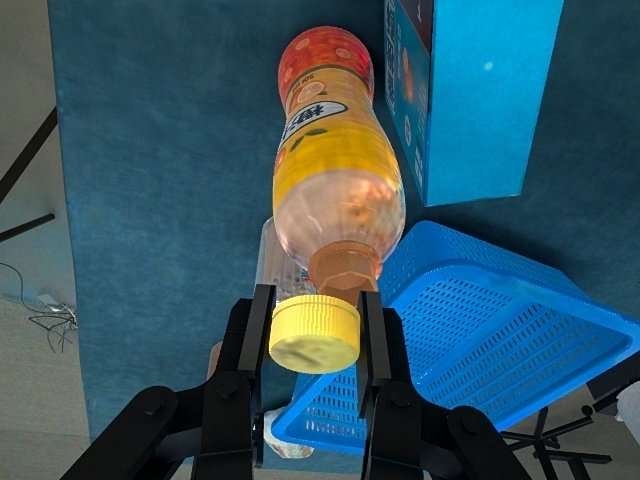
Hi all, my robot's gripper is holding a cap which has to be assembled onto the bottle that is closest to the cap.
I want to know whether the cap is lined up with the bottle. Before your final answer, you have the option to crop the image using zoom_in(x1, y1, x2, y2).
zoom_in(210, 110, 470, 370)
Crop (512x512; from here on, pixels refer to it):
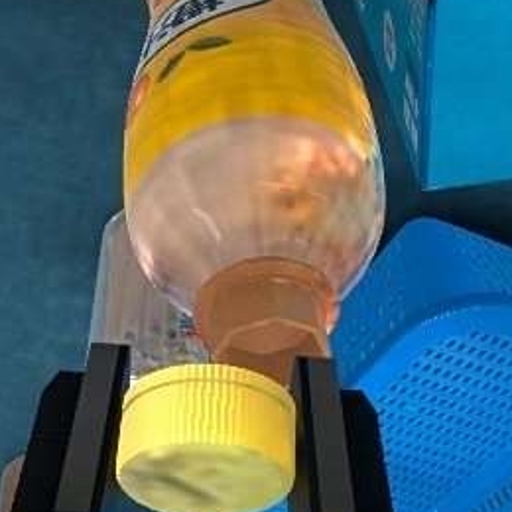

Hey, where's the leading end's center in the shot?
(209, 410)

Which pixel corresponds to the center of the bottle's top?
(270, 358)

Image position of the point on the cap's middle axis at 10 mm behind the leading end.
(206, 462)

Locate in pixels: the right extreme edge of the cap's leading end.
(296, 409)

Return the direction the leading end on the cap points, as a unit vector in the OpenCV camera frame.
[0.03, -0.76, 0.64]

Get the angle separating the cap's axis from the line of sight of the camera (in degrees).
60 degrees

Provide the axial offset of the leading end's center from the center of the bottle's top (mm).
23 mm

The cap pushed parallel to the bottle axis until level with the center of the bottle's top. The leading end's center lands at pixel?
(203, 314)

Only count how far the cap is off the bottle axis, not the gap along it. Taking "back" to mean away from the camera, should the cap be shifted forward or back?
back

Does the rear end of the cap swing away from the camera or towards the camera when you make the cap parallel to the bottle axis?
towards

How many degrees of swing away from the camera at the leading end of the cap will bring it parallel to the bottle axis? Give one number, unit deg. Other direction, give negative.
6

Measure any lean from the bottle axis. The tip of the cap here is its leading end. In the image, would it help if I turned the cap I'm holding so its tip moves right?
No
